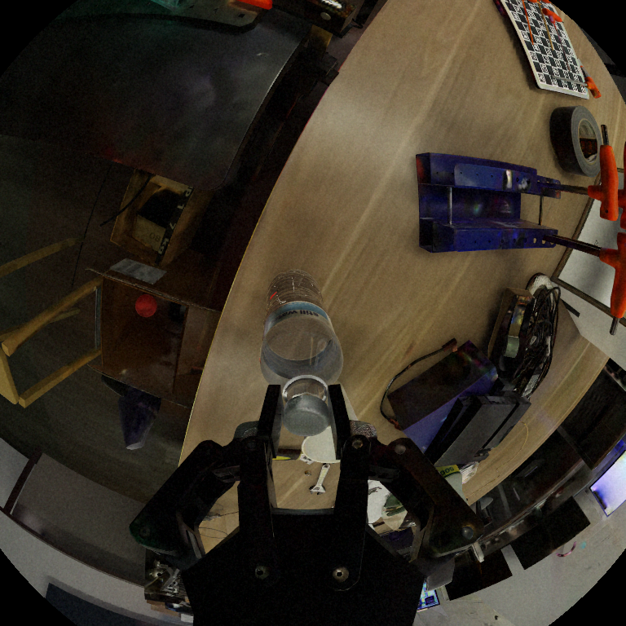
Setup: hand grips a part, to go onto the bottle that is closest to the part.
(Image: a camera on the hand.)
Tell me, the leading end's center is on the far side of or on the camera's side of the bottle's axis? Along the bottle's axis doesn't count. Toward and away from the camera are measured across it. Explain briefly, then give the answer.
Leading end at (306, 410), bottle at (305, 404)
Gap along the axis ≈ 8.0 mm
Pushed straight on, it lands at (305, 400)
Its miss has a component of 3.8 px towards the camera
Scale that way ≈ 1.14 px/mm
Offset = 3.8 / 1.14 = 3.3 mm
Final answer: camera's side

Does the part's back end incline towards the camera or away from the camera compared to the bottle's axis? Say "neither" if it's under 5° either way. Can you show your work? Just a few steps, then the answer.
Leading end at (306, 410)
10 mm back along its center line: (306, 423)
If it were straight, that would be at (307, 422)
The difference has a component of 0.6 px away from the camera
At about 1.13 px/mm, that's 0.6 / 1.13 = 0.5 mm
Its back end leans asin(0.5 / 10) = 3° that way, so its leading end points towards the camera
Final answer: neither

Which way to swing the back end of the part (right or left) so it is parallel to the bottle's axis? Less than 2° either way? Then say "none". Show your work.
Leading end at (306, 410)
10 mm back along its center line: (306, 423)
If it were straight, that would be at (307, 422)
The difference has a component of 1.2 px left
At about 1.8 px/mm, that's 1.2 / 1.8 = 0.7 mm
Its back end leans asin(0.7 / 10) = 4° that way, so its leading end points right
Final answer: right

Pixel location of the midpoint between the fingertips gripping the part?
(305, 395)

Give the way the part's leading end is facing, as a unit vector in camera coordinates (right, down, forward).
[-0.03, -0.49, 0.87]

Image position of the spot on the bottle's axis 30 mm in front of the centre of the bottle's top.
(309, 443)

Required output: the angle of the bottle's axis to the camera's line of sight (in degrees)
46

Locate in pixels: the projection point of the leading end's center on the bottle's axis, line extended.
(306, 413)
